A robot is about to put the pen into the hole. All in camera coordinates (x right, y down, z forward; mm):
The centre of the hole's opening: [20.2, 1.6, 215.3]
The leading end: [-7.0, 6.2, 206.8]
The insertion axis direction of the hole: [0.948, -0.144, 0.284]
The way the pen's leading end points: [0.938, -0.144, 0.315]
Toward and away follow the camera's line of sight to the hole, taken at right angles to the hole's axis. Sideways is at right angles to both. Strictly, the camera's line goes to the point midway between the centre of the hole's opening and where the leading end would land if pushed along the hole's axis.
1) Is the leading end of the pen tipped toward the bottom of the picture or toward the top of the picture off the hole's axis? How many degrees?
0 degrees
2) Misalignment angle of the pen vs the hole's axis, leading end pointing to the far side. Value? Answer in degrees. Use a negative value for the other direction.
2
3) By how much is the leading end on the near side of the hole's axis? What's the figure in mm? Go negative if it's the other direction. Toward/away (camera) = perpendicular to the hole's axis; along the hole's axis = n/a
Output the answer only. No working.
0.3
